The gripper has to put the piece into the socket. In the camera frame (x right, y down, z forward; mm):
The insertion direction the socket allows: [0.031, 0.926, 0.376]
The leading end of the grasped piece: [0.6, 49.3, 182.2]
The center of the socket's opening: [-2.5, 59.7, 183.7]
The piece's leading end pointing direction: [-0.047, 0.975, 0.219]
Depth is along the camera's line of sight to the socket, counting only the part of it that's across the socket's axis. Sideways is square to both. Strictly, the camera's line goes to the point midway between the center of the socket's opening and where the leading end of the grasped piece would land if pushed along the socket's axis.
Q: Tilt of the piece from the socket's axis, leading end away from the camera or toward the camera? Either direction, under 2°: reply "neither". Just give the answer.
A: toward
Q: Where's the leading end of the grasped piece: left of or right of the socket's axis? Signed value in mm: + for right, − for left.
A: 3.4
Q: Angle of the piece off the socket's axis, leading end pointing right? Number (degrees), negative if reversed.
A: -5
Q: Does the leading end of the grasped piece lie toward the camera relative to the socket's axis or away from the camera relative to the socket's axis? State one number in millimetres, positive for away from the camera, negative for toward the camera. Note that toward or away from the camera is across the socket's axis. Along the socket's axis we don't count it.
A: 2.5
